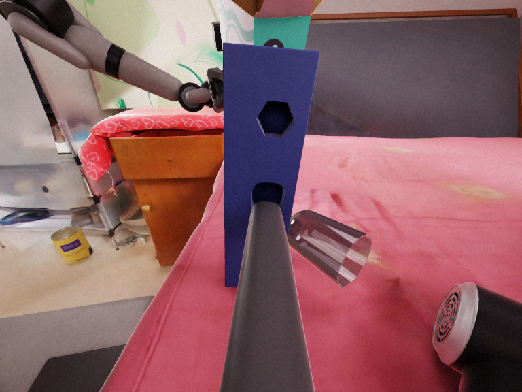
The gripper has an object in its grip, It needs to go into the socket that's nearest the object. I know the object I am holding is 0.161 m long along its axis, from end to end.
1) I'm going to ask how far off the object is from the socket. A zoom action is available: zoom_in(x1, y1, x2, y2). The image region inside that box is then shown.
zoom_in(130, 90, 430, 390)
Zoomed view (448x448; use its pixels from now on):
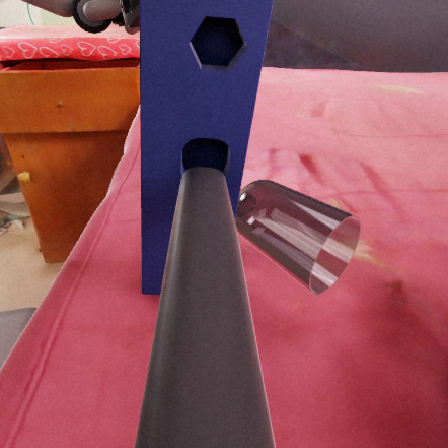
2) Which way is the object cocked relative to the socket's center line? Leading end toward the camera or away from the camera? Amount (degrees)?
away, 14 degrees
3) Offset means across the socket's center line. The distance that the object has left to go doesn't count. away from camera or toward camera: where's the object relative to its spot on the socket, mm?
away from camera, 8 mm
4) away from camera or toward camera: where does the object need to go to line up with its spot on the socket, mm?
toward camera, 8 mm
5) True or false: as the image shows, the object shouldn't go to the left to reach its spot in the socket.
True
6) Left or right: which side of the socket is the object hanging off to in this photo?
left
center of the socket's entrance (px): [205, 164]
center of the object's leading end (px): [202, 192]
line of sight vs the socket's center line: 30 degrees
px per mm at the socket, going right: 2.1
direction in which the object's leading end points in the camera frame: [0.02, -0.25, 0.97]
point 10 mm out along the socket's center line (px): [205, 174]
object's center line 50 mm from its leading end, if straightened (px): [204, 282]
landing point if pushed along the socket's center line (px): [202, 178]
